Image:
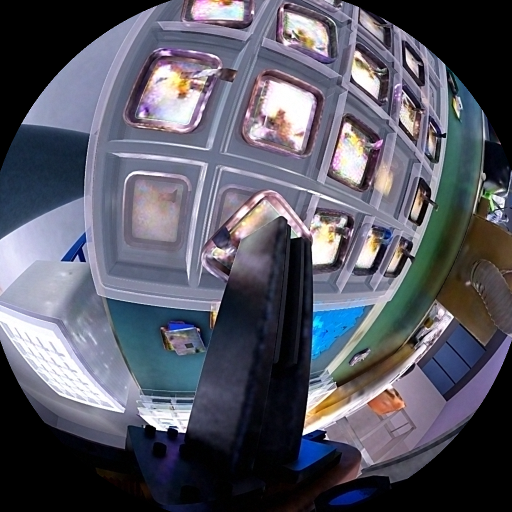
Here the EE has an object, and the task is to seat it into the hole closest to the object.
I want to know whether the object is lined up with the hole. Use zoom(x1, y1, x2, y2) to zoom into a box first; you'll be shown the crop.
zoom(150, 90, 410, 350)
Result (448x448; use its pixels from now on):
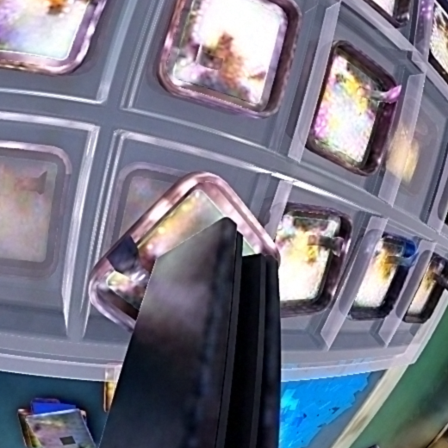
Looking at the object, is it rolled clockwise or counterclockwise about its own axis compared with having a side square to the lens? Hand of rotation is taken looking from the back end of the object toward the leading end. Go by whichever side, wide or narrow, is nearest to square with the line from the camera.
counterclockwise
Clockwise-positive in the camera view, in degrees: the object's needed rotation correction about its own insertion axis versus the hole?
-32°
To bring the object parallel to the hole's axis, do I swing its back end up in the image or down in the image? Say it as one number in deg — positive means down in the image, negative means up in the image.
0
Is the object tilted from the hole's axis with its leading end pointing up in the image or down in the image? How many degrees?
0 degrees
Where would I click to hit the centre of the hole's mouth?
[179, 257]
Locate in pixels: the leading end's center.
[183, 264]
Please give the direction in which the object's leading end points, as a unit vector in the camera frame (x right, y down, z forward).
[-0.28, -0.46, 0.84]
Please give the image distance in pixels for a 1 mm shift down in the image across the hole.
3.1
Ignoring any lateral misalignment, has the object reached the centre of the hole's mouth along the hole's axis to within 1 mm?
no
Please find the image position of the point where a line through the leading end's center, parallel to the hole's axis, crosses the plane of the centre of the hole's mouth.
[178, 258]
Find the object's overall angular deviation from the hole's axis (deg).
1 degree
